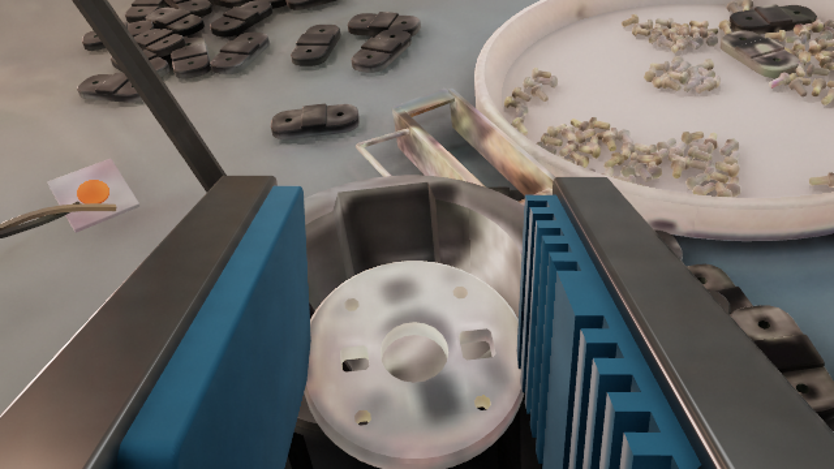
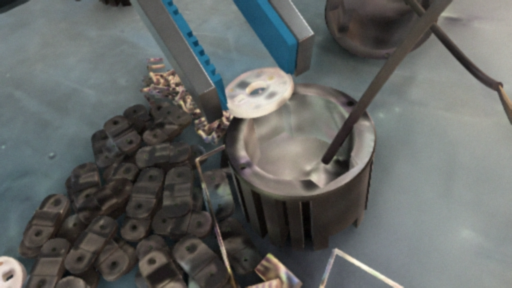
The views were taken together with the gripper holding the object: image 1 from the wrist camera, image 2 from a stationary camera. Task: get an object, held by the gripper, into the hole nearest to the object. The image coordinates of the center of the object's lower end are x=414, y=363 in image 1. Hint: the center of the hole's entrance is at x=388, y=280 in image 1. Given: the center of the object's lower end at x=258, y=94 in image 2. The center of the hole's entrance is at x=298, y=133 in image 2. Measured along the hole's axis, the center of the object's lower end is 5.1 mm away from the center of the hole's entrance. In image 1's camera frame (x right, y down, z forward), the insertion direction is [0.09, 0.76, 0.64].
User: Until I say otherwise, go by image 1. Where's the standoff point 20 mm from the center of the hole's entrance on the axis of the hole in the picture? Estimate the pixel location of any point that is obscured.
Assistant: x=370, y=161

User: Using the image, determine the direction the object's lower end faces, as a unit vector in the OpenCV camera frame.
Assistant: [0.00, 0.62, 0.79]

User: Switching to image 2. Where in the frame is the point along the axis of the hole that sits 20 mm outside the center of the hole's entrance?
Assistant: x=295, y=90

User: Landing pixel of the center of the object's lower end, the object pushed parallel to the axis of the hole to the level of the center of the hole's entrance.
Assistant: x=260, y=104

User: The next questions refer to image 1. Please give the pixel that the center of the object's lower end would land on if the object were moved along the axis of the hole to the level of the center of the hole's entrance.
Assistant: x=418, y=392

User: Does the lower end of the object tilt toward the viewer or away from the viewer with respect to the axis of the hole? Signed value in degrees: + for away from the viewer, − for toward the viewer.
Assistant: 13

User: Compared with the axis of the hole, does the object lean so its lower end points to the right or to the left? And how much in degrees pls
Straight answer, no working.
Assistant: 3° left

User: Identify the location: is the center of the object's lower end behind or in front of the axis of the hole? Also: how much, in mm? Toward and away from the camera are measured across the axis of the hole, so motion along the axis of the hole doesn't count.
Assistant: 20.1 mm in front

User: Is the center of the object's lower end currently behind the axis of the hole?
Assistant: No

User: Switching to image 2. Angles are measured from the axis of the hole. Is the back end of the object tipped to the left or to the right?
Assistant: left

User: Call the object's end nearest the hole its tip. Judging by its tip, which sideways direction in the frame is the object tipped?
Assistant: Right
